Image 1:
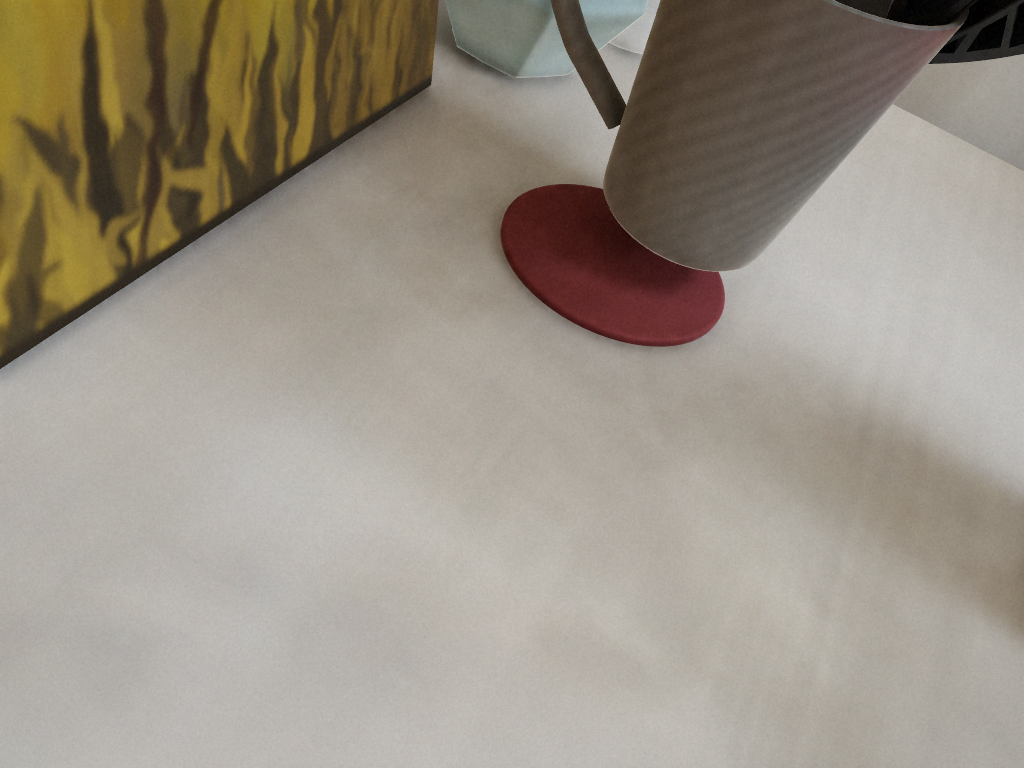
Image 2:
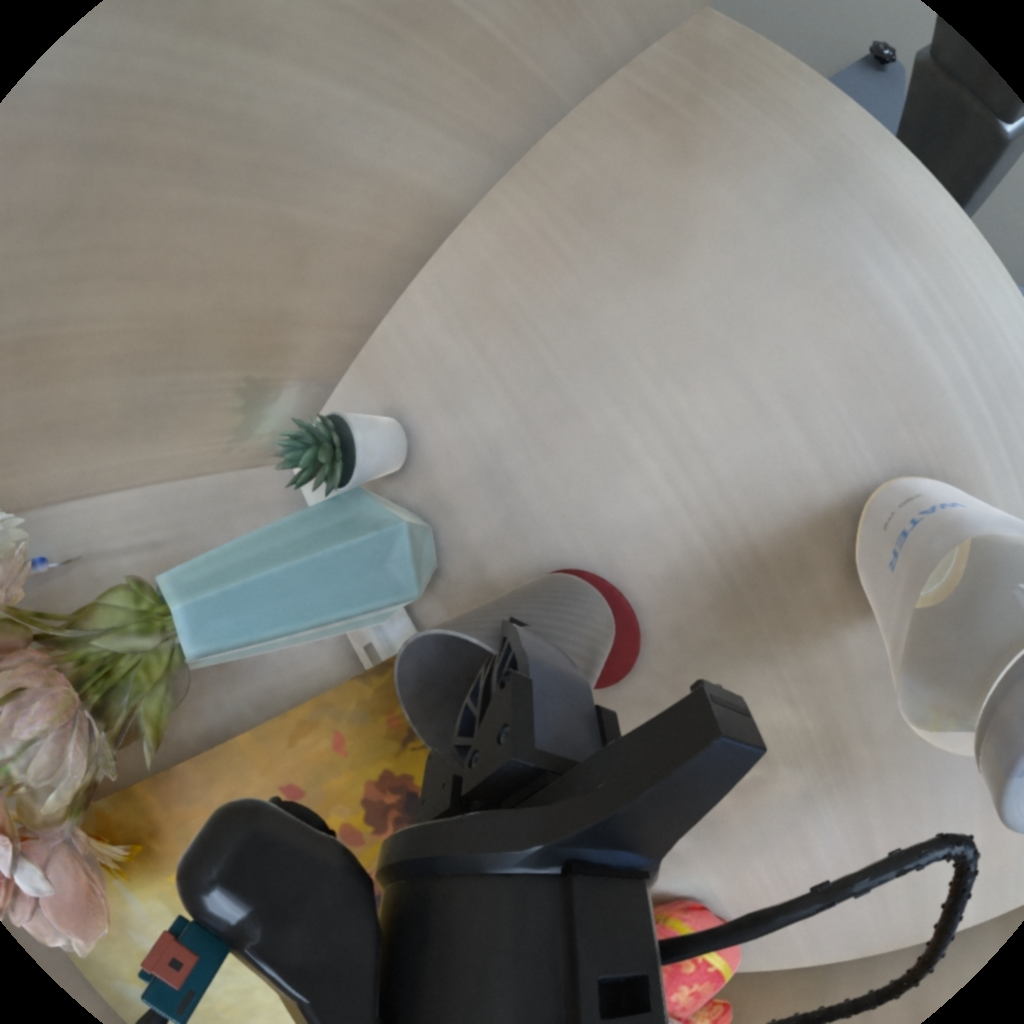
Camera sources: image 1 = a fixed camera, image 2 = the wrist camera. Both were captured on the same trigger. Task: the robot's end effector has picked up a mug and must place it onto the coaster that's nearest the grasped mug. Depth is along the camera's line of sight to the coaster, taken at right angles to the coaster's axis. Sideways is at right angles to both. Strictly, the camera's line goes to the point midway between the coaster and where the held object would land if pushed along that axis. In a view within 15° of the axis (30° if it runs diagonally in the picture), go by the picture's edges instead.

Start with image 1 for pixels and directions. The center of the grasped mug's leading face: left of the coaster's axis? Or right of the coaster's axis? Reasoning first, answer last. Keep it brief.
Leading end at [681, 214], coaster at [616, 256]
Gap along the axis ≈ 20.7 mm
Pushed straight on, it lands at [659, 257]
Its miss has a component of 38.5 px right
Scale that way ≈ 2.66 px/mm
Offset = 38.5 / 2.66 = 14.5 mm
Answer: Right
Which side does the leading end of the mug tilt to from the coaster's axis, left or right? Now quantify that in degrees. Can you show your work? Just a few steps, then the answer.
Leading end at [681, 214]
50 mm back along its center line: [745, 99]
If it were straight, that would be at [744, 95]
The difference has a component of 2.4 px right
At about 3.01 px/mm, that's 2.4 / 3.01 = 0.8 mm
Its rear end leans asin(0.8 / 50) = 1° that way, so its leading end points left
Answer: Left, 1°
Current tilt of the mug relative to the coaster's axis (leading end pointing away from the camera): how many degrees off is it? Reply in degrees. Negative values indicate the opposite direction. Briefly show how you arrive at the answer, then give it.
Leading end at [681, 214]
50 mm back along its center line: [745, 99]
If it were straight, that would be at [744, 95]
The difference has a component of 3.2 px toward the camera
At about 1.2 px/mm, that's 3.2 / 1.2 = 2.7 mm
Its rear end leans asin(2.7 / 50) = 3° that way, so its leading end points away from the camera
Answer: +3
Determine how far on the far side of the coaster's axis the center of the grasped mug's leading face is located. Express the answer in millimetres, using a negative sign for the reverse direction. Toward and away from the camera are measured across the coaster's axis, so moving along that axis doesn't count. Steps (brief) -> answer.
Image 1: leading end at [681, 214], coaster at [616, 256]
Image 2: leading end at [566, 620], coaster at [576, 633]
Let g be the gap along the axis, d the offset away from image 1's camera, and s the offset to the right in image 1
s ≈ 14.5 mm
In image 1 it looks 24.1 mm out along the axis: 0.84 g + 0.54 d - 0.01 s = 24.1
In image 2 it looks -9.7 mm across the axis (down is positive): -0.98 d + 0.19 s = -9.7
Solving: g = 20.7 mm, d = 12.7 mm
Answer: +12.7
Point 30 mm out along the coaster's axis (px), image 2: [554, 652]
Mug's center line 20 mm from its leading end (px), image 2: [552, 635]
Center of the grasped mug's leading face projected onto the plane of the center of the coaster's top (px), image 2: [581, 608]
